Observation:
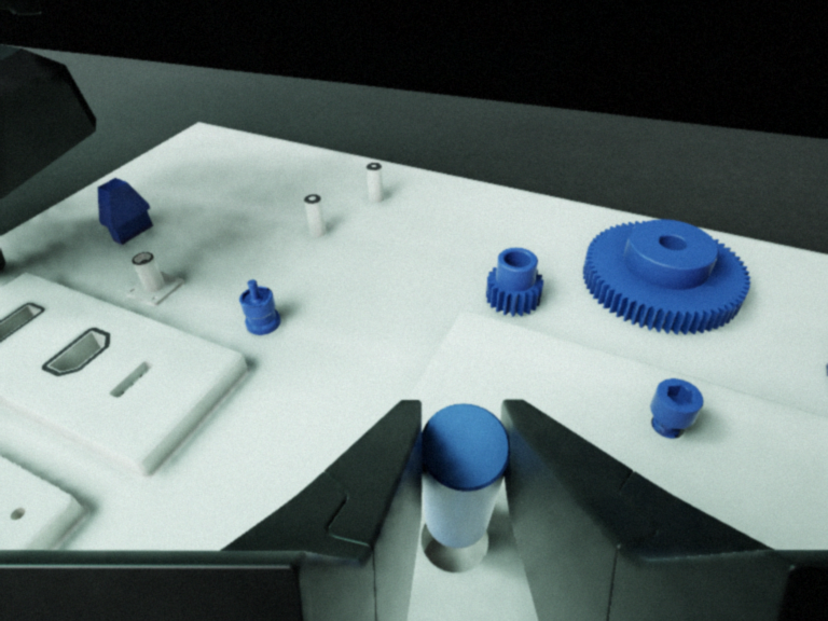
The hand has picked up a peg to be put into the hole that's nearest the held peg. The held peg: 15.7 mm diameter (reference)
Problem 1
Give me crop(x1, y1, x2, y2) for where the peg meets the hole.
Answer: crop(270, 271, 620, 621)
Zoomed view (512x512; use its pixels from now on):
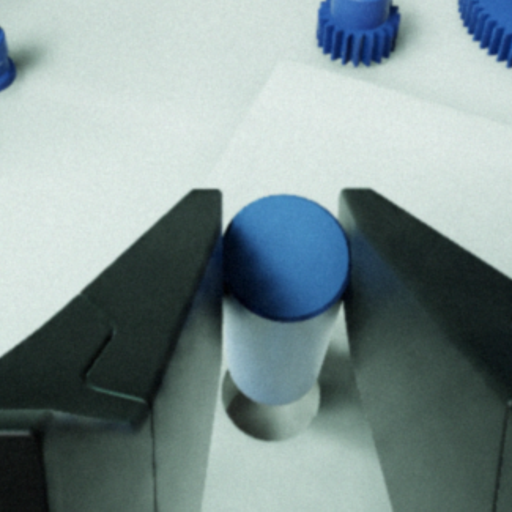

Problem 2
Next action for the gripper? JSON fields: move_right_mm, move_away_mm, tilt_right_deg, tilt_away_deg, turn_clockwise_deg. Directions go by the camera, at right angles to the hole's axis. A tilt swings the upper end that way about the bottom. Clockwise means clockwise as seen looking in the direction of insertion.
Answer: {"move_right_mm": -0.3, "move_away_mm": -1.6, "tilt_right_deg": -1, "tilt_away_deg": 14, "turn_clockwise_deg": 0}
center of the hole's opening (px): (270, 391)
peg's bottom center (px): (273, 356)
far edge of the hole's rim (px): (272, 346)
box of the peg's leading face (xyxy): [227, 310, 320, 406]
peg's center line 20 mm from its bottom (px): (277, 323)
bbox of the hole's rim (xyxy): [222, 346, 319, 440]
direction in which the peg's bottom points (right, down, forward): [0.03, 0.55, 0.83]
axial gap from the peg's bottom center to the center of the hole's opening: 9.2 mm
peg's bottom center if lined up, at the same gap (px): (271, 365)
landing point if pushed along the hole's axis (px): (272, 382)
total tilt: 14.2°
